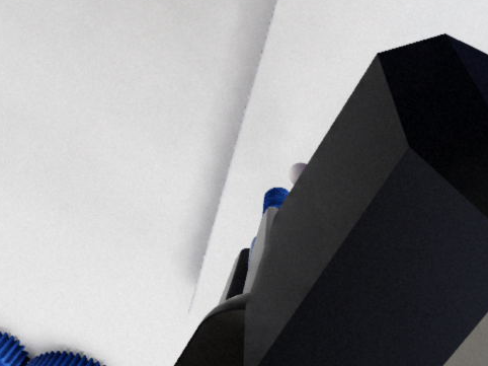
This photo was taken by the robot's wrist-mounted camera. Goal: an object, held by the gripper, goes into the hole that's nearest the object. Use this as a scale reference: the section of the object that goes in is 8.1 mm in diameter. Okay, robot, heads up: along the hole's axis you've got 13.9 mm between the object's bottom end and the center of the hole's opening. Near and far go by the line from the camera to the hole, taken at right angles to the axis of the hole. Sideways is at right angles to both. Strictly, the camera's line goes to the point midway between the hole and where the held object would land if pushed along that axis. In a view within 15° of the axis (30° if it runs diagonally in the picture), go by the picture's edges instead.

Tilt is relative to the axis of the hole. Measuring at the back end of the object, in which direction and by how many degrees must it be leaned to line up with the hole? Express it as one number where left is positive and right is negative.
+14°
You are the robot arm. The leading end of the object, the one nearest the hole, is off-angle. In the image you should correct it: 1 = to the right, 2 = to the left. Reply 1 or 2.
1
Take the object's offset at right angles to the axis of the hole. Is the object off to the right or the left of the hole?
It's off to the left.
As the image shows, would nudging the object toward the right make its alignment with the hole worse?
No
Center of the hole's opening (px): (302, 176)
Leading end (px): (277, 197)
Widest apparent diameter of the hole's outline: 30 px
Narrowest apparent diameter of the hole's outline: 24 px
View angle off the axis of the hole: 35°
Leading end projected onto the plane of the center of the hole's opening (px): (290, 172)
